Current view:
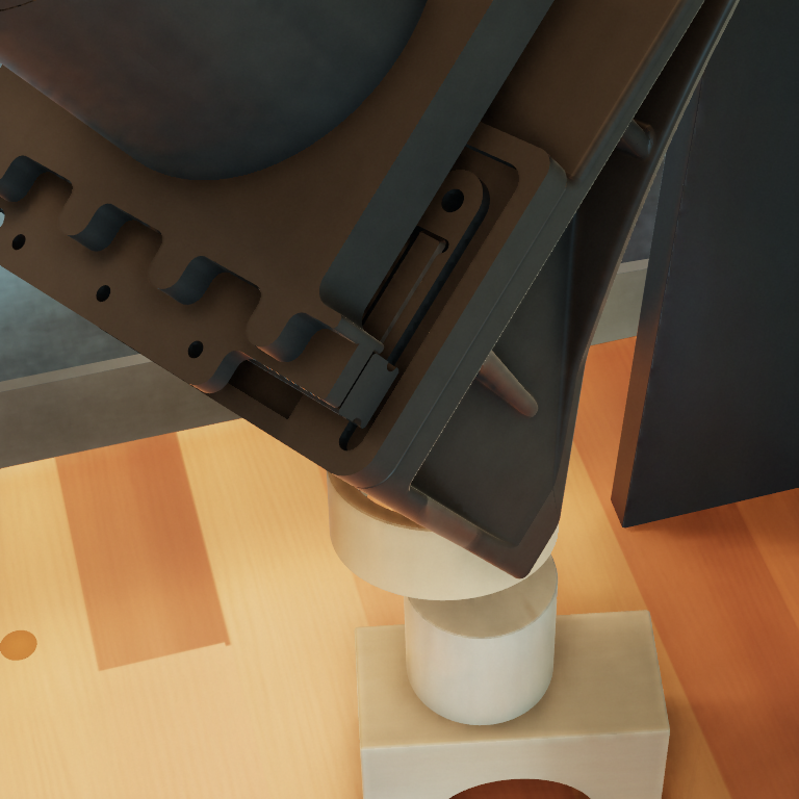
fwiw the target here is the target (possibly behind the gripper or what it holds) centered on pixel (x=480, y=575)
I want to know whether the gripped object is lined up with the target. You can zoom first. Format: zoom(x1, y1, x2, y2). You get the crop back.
zoom(190, 309, 680, 799)
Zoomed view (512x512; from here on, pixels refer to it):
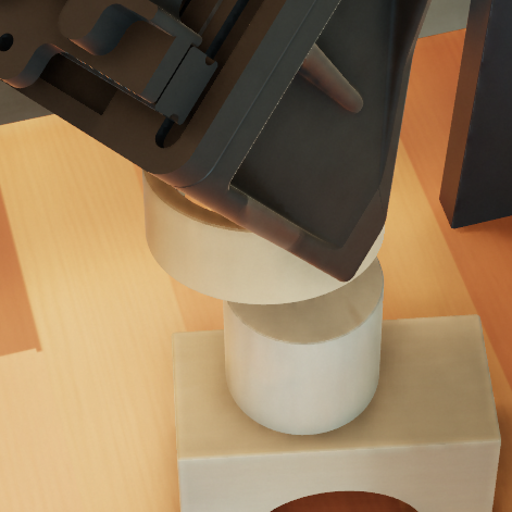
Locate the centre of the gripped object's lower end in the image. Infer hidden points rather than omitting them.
(264,228)
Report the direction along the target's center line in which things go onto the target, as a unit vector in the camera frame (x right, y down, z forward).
[0.03, 0.68, 0.73]
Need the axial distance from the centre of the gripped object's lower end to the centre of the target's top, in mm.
22.3
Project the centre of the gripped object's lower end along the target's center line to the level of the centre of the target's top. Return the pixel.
(266,309)
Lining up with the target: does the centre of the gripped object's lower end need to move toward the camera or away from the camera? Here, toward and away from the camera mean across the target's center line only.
away
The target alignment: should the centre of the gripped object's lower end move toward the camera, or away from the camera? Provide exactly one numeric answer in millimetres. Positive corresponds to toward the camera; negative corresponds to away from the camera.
-6.8
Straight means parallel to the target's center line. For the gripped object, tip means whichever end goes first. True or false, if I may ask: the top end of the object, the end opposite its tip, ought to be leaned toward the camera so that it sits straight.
True
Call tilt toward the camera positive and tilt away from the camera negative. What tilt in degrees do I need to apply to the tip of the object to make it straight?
-12°
